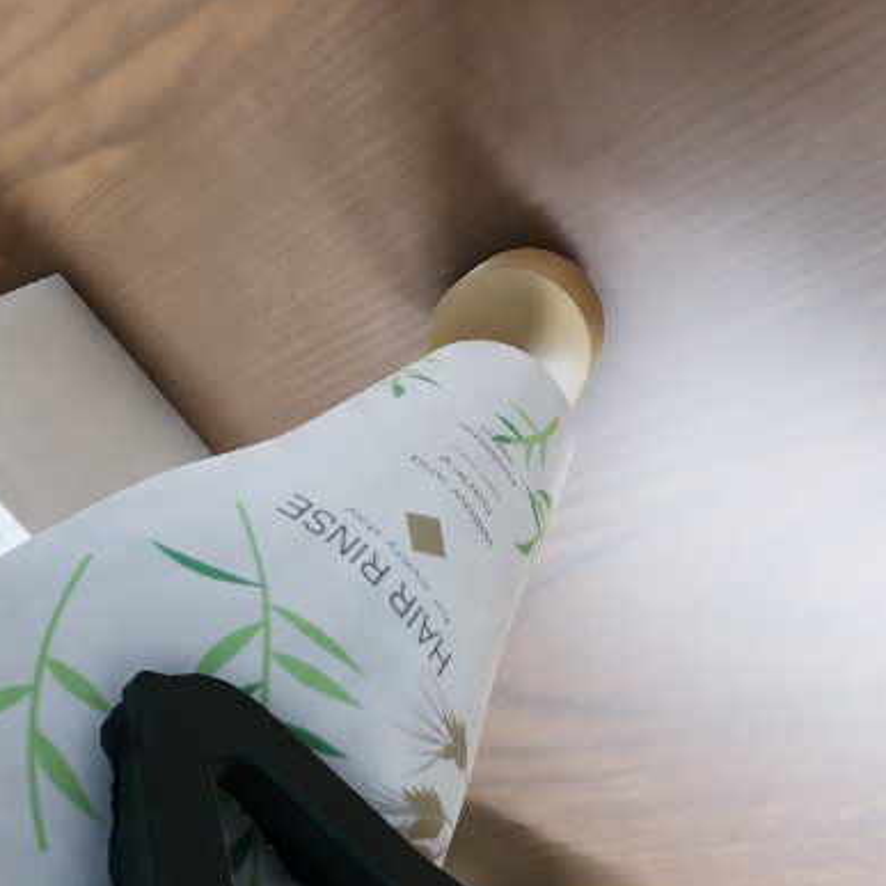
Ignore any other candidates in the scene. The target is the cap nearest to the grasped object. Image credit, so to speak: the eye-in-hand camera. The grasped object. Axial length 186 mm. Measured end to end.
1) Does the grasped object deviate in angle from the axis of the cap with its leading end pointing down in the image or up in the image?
down
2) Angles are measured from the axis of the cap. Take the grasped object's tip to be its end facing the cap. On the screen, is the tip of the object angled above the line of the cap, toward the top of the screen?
No
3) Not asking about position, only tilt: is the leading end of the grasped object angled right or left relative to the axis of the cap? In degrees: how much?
3° left
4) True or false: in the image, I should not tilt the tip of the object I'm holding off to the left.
True
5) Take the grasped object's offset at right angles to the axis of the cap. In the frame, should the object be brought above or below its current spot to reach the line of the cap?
Above
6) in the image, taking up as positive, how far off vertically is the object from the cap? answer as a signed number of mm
-10 mm
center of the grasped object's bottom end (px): (479, 435)
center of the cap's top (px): (505, 354)
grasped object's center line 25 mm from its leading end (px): (455, 466)
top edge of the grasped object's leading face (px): (490, 339)
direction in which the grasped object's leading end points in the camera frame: [0.35, -0.45, 0.82]
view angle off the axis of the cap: 23°
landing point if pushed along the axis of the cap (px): (513, 390)
